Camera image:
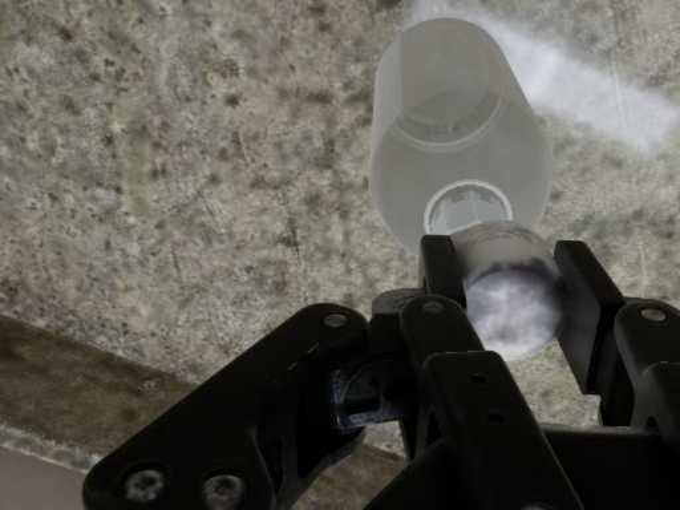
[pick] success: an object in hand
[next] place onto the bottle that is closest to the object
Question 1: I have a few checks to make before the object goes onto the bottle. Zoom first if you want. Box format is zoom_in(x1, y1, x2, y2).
zoom_in(320, 130, 590, 400)
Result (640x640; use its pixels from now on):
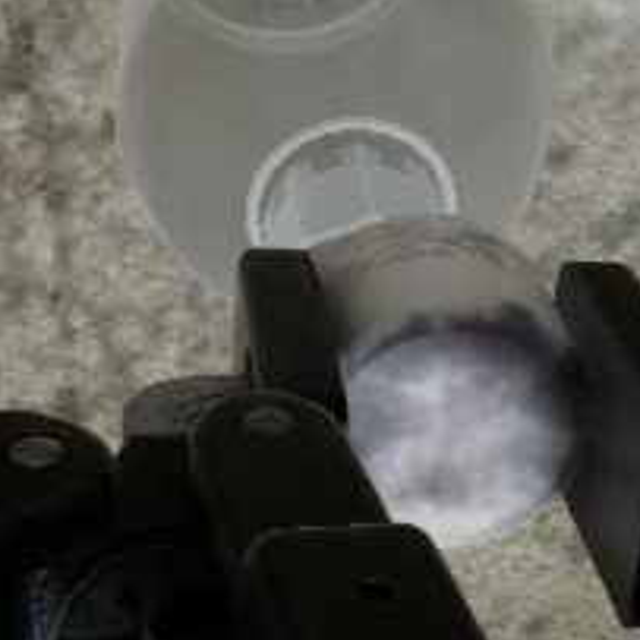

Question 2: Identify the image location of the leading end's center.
(416, 333)

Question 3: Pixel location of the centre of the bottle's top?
(367, 298)

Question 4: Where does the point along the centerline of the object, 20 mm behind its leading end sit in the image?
(447, 425)

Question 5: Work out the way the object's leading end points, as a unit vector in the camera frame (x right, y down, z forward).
[0.06, -0.43, 0.90]

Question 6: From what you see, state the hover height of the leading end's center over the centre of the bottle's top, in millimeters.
18 mm

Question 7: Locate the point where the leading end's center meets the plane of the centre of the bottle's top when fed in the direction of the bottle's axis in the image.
(397, 251)

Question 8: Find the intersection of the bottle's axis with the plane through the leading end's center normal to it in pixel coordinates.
(383, 382)

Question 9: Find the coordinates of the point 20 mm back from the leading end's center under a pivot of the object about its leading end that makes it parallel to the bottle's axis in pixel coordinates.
(442, 442)

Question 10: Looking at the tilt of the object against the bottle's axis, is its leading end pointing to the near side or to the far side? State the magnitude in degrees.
Far side, 5°

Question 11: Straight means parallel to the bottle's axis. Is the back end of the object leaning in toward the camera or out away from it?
toward

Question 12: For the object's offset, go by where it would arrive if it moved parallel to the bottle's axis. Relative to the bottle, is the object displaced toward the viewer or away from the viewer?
Toward the viewer

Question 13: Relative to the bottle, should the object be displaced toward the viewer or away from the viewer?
Away from the viewer

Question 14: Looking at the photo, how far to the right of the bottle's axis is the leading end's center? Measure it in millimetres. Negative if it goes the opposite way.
5

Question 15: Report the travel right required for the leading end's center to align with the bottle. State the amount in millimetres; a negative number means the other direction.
-5
